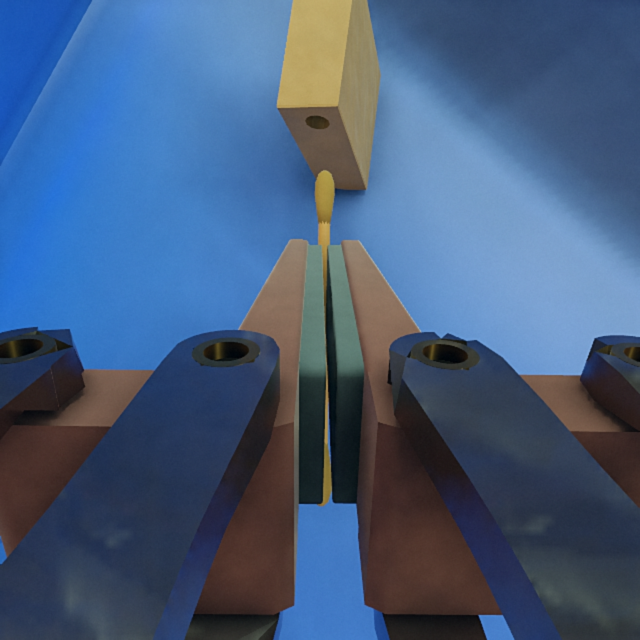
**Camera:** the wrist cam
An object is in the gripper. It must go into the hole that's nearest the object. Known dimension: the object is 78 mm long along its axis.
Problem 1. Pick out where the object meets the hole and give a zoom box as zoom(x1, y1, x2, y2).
zoom(200, 80, 440, 320)
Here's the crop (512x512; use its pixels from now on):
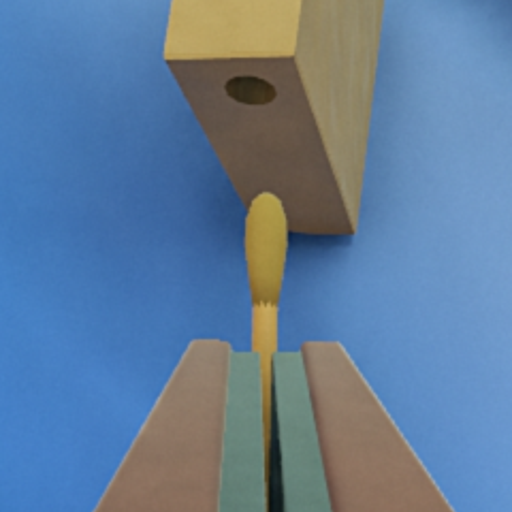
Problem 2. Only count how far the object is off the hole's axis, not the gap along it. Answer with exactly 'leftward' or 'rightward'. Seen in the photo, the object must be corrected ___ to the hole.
leftward
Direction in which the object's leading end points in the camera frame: [0.01, -0.99, 0.15]
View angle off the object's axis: 65 degrees
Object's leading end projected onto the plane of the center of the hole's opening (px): (281, 87)
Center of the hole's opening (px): (250, 90)
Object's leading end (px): (266, 195)
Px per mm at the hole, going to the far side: 4.6
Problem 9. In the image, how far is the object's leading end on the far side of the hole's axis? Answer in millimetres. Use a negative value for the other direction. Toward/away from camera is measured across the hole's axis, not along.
-2
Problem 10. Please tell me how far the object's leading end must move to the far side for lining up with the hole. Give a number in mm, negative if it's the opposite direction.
2
